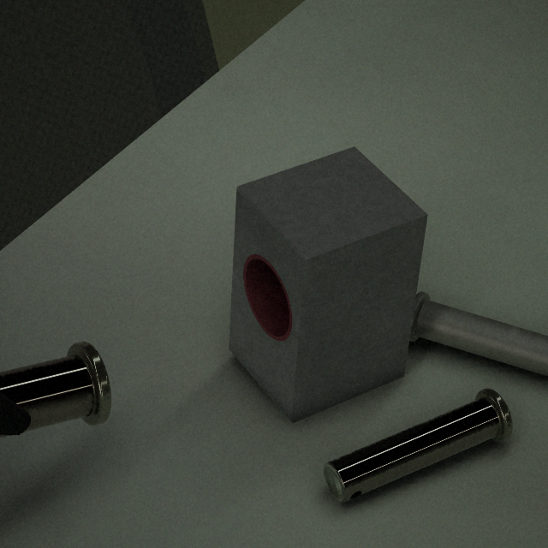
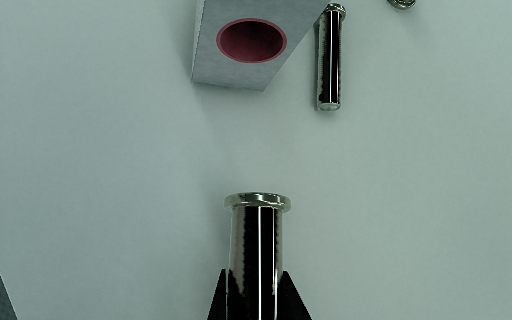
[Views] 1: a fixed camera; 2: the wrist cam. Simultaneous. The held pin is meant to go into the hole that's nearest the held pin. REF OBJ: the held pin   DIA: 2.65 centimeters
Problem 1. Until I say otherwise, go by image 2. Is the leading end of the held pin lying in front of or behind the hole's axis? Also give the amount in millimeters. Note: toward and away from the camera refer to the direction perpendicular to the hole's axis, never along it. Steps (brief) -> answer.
Image 2: leading end at (257, 199), hole at (251, 43)
Image 1: leading end at (94, 382), hole at (267, 297)
Let g be the gap along the axis, d the offset away from image 2's camera, and s the offset to the right in image 2
s ≈ 3.2 mm
In image 2 it looks 56.4 mm out along the axis: 0.81 g + 0.58 d - 0.01 s = 56.4
In image 1 it looks 5.5 mm across the axis (down is positive): 0.87 d + 0.5 s = 5.5
Solving: g = 66.5 mm, d = 4.5 mm
=> Behind, 4.5 mm

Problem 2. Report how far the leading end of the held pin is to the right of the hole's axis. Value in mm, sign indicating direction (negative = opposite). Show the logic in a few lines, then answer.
Leading end at (257, 199), hole at (251, 43)
Gap along the axis ≈ 66.3 mm
Pushed straight in, it lands at (258, 50)
Its miss has a component of 7.4 px to the right
Scale that way ≈ 2.28 px/mm
Offset = 7.4 / 2.28 = 3.2 mm
=> 3.2

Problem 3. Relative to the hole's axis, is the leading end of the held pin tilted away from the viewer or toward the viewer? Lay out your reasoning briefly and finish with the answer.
If it were straight, the held pin would be seen about 86° from end-on
It's seen about 78° from end-on
Its rear end leans 86 - 78 = 8° toward the viewer, so its leading end points away from the viewer
=> Away
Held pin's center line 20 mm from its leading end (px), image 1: (34, 396)
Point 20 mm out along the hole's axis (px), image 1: (215, 317)
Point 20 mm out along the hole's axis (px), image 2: (250, 86)
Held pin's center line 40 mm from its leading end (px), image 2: (254, 314)
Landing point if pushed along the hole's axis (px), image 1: (273, 313)
